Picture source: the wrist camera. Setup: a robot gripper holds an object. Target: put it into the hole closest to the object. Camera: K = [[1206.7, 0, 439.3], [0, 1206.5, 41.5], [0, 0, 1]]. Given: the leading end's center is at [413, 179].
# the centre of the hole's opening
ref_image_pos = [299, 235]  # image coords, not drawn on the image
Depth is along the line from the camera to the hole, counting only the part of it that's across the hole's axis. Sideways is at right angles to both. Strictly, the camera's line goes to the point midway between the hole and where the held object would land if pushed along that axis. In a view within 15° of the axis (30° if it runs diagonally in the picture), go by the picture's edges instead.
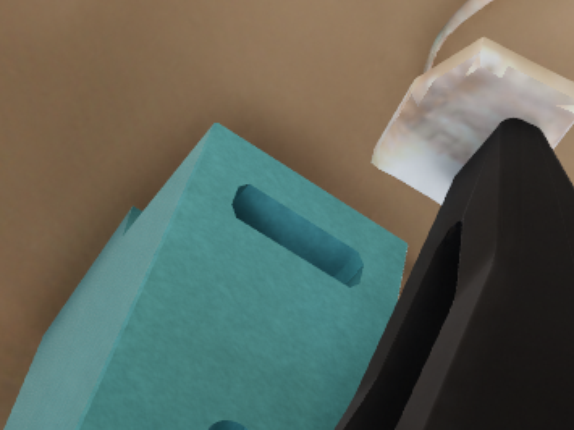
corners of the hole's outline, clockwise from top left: [241, 178], [365, 256], [357, 292], [228, 212]
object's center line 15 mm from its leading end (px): [482, 121]
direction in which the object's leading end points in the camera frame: [-0.58, 0.54, 0.61]
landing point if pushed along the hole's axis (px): [301, 294]
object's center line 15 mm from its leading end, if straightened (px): [483, 105]
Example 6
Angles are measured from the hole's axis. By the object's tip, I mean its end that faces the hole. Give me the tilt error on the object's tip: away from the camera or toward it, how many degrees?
Away from the camera, 10°
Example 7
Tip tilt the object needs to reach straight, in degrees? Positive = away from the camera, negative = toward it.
-10°
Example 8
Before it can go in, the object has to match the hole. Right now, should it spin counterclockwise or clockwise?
clockwise
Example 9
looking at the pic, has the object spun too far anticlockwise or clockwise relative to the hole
anticlockwise
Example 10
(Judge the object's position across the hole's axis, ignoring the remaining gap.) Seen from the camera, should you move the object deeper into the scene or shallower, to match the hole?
Deeper
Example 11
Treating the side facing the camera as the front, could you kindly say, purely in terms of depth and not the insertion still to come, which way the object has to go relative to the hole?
Toward the back
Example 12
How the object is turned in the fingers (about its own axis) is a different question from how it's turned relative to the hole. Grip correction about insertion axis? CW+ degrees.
-3°
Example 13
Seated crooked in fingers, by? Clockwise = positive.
+3°
